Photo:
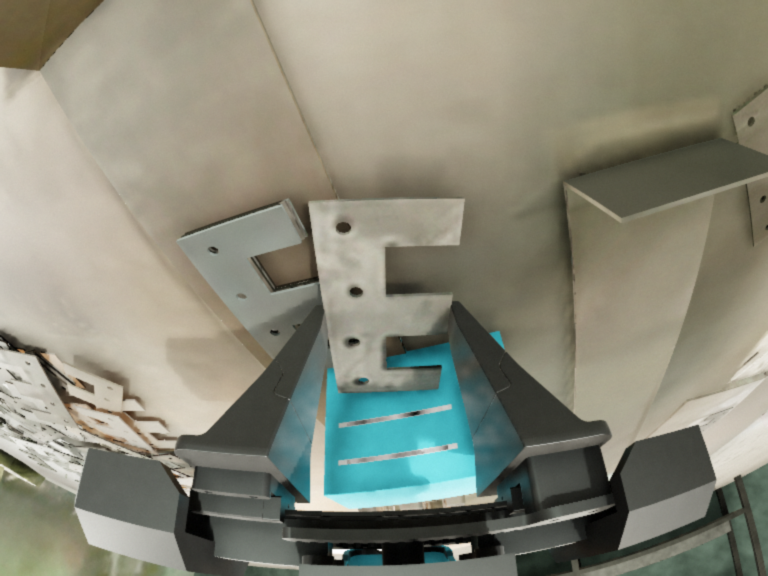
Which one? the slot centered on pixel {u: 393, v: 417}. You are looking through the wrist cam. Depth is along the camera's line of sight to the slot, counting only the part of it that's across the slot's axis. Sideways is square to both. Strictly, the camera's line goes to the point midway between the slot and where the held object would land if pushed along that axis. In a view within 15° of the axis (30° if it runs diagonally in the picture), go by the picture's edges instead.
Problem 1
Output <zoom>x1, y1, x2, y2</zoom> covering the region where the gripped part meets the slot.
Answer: <zoom>190, 130, 510, 450</zoom>
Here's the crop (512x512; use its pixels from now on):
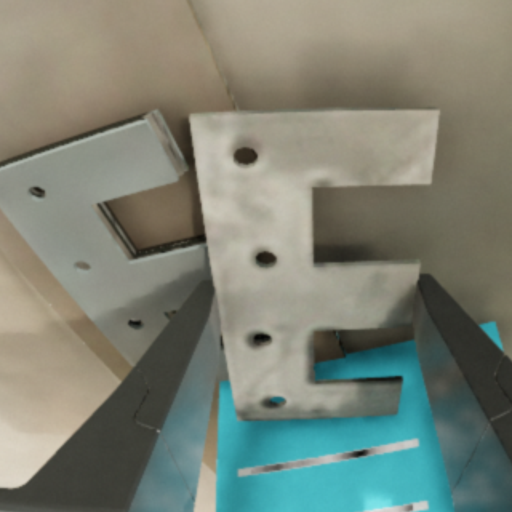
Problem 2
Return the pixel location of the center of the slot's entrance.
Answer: (325, 459)
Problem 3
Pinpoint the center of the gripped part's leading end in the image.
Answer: (317, 417)
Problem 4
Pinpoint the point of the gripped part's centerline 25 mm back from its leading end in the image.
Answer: (317, 365)
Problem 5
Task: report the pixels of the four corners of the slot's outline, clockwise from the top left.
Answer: (250, 468), (403, 441), (404, 448), (250, 474)
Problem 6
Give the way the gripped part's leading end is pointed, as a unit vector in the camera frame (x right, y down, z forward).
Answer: [0.01, 0.76, 0.65]
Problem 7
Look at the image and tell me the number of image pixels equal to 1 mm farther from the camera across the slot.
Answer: 2.8
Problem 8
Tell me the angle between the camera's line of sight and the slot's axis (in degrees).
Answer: 28
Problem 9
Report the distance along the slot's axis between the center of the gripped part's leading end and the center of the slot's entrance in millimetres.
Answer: 11 mm
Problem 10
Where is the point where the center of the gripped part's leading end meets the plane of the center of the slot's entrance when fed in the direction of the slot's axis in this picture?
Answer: (327, 432)
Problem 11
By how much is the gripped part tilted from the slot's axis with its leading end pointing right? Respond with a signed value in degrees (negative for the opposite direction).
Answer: -17
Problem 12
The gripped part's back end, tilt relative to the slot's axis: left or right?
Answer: Right
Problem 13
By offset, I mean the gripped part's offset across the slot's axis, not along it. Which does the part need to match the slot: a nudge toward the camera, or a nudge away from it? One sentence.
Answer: It needs a nudge toward the camera.
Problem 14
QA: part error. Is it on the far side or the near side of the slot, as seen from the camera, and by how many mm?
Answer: Far side, 8 mm
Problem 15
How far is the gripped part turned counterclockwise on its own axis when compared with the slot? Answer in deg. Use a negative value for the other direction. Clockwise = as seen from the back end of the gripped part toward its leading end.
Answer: 0
